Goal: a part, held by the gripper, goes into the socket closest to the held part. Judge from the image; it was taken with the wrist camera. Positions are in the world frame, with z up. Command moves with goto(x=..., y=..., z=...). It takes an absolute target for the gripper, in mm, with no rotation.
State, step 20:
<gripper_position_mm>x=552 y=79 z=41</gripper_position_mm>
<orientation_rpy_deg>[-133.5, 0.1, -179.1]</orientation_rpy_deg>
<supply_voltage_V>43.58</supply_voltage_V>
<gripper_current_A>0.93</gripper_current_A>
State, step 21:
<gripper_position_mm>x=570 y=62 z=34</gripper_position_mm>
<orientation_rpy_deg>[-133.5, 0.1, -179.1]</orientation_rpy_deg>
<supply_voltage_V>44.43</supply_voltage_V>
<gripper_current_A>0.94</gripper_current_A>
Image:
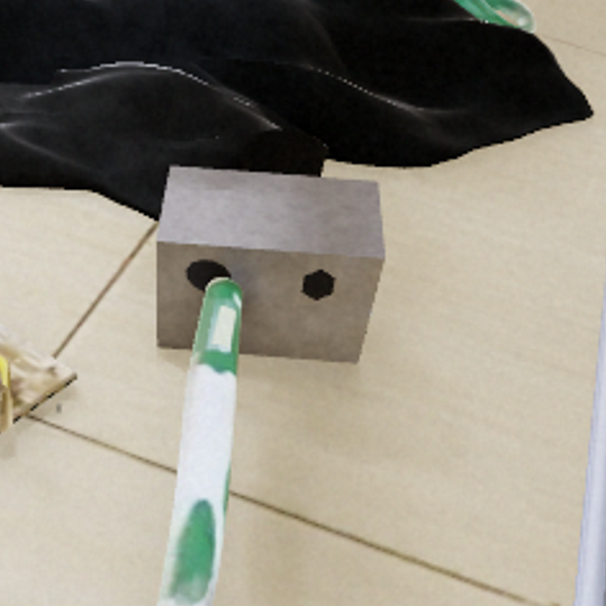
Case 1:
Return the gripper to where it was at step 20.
goto(x=552, y=79, z=41)
